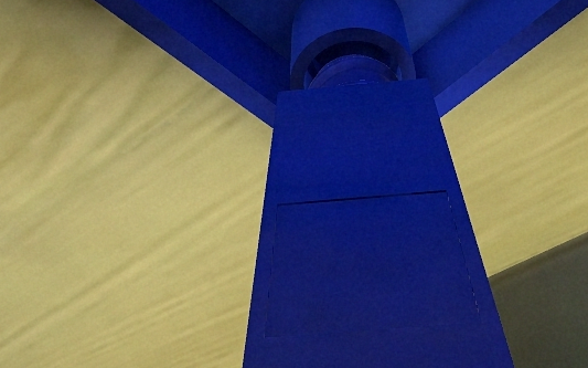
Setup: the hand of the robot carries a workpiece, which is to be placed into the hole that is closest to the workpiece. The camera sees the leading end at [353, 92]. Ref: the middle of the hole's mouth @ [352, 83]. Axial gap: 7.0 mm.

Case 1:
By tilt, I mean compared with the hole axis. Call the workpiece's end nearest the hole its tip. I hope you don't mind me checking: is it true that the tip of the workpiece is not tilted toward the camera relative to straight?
Yes
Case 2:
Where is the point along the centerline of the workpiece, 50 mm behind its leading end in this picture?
[364, 225]
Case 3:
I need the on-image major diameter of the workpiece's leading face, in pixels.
84 px
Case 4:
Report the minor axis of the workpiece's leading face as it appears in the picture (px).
75 px
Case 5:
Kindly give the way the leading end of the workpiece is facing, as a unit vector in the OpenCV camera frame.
[0.00, -0.55, 0.84]
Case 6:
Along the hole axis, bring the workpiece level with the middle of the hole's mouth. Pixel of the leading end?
[352, 76]
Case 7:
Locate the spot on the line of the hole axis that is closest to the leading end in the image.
[354, 99]
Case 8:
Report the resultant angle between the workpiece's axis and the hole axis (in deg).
7°
